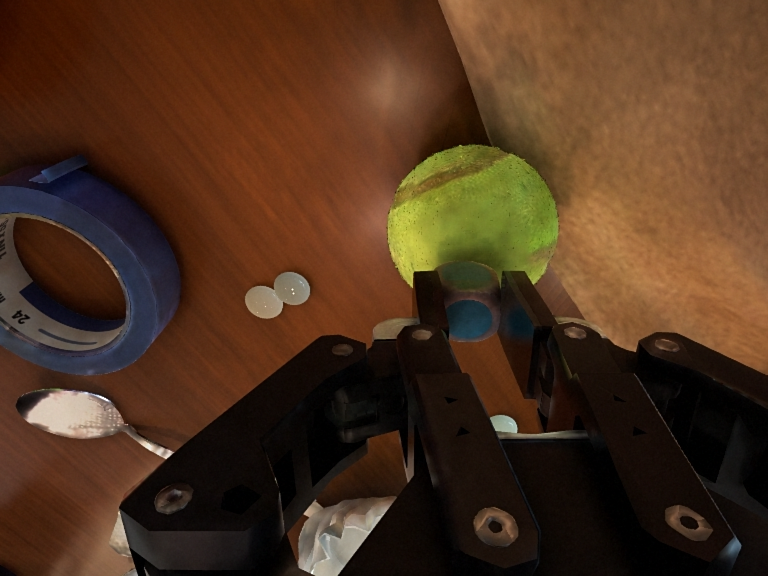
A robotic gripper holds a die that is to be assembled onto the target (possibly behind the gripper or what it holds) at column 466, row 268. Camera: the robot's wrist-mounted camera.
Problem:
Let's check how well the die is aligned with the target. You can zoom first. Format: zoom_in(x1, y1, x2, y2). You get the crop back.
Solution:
zoom_in(410, 230, 520, 340)
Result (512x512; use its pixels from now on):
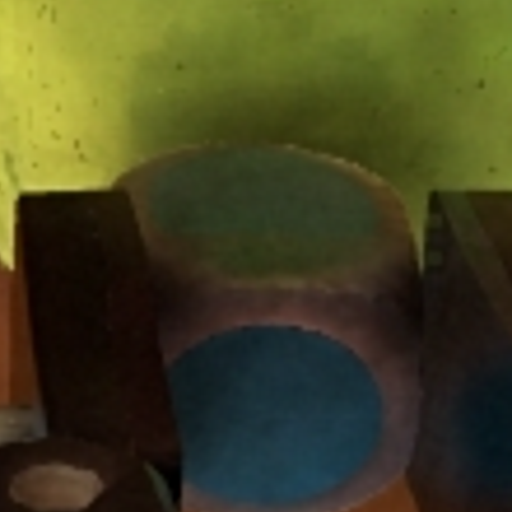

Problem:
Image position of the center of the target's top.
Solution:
[261, 181]

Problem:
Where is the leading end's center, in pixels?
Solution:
[239, 251]

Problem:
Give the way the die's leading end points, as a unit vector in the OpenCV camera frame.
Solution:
[0.00, -0.50, 0.87]

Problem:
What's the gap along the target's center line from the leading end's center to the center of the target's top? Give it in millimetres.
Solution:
6.5 mm

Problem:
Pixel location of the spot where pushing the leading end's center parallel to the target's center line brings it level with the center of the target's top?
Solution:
[245, 204]

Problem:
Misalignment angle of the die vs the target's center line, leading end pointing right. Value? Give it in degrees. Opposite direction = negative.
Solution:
-11

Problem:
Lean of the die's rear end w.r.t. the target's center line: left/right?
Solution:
Right

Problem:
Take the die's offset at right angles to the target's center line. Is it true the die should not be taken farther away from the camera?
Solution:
Yes

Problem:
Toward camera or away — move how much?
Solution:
2.1 mm toward the camera.
